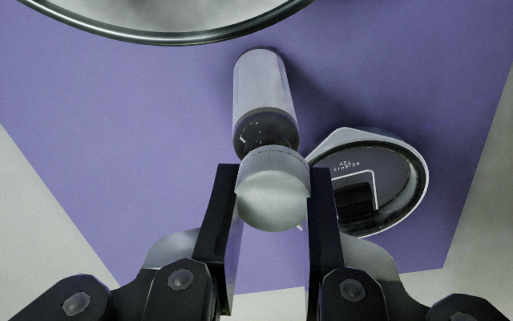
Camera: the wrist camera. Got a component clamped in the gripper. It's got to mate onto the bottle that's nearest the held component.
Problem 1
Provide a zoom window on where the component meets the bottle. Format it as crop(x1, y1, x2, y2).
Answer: crop(190, 60, 360, 230)
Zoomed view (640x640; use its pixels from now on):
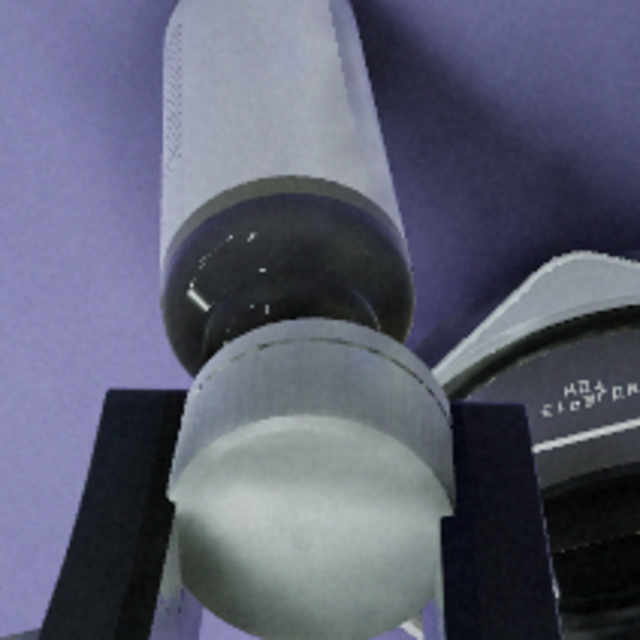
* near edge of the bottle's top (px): [287, 304]
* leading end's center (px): [316, 435]
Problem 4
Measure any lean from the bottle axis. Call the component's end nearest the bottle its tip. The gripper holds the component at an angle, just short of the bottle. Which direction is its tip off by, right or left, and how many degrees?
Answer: Right, 6 degrees
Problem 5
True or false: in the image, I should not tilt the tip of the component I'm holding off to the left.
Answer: False
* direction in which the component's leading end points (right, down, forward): [0.08, -0.51, 0.86]
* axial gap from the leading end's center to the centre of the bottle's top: 13 mm
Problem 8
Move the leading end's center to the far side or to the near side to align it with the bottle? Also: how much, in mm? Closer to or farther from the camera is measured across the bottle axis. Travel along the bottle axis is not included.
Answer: far side, 4 mm
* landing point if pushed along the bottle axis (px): [304, 337]
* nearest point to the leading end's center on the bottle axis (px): [306, 476]
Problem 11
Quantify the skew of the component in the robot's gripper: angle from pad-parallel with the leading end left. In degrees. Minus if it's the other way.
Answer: 0
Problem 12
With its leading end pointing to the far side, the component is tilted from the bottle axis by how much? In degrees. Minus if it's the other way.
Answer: 10
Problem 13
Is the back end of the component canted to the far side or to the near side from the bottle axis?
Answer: near side
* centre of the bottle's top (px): [295, 376]
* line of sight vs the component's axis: 33°
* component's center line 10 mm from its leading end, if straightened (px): [327, 527]
